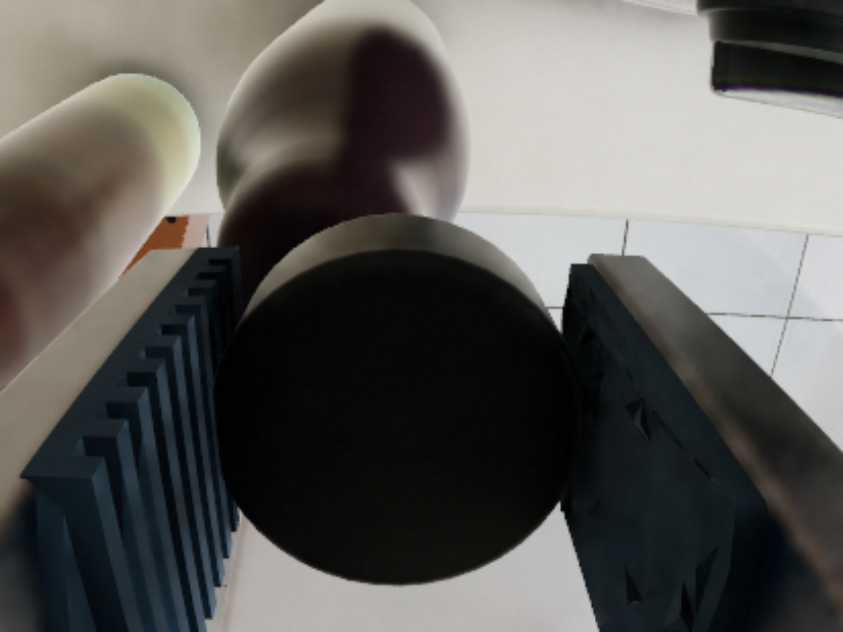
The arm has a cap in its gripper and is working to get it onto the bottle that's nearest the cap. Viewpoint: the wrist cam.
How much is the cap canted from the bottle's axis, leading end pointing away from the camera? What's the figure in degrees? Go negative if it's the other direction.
8

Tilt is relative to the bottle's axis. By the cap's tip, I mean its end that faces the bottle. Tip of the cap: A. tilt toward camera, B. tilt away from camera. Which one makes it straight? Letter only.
A

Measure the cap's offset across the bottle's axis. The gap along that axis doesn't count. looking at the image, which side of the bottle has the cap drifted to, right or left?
right

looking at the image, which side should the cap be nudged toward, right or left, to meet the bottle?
left

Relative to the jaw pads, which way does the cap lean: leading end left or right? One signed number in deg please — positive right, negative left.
0
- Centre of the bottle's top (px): [313, 287]
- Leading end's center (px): [396, 368]
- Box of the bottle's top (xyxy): [227, 203, 403, 363]
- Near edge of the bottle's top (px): [321, 203]
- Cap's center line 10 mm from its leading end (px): [396, 414]
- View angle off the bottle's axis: 26°
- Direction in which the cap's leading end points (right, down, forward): [-0.01, -0.45, 0.89]

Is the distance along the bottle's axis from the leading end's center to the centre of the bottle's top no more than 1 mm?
No
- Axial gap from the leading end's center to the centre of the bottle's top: 17.9 mm
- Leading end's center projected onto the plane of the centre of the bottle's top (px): [396, 290]
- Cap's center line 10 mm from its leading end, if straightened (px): [396, 428]
